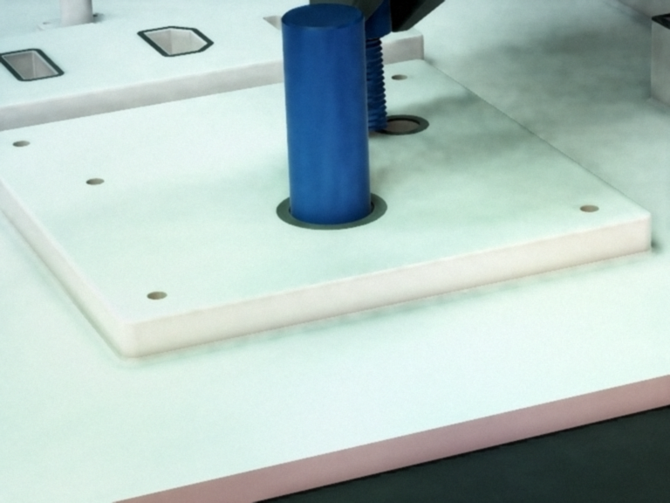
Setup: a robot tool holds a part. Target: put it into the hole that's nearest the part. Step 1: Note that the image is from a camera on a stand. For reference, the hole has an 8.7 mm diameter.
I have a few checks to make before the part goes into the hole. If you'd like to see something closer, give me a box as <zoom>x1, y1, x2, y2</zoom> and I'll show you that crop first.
<zoom>260, 40, 440, 220</zoom>
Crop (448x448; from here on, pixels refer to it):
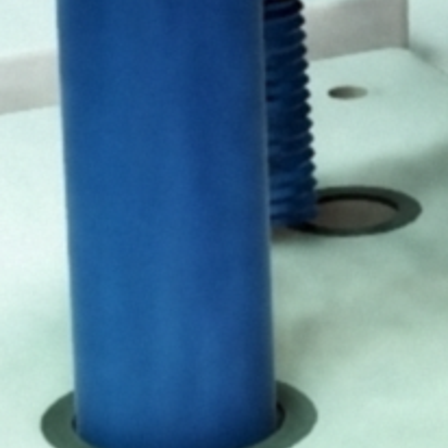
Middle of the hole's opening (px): (348, 210)
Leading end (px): (272, 216)
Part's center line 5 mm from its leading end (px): (268, 159)
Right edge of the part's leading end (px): (320, 212)
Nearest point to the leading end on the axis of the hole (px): (347, 192)
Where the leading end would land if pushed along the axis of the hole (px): (273, 234)
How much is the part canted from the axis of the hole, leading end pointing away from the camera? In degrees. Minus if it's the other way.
-7
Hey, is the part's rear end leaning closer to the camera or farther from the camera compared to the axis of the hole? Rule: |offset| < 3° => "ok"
Farther
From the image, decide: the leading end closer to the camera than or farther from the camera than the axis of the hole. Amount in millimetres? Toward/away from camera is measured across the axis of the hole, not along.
Closer, 5.4 mm
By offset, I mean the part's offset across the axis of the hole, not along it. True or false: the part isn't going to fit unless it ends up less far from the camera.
False
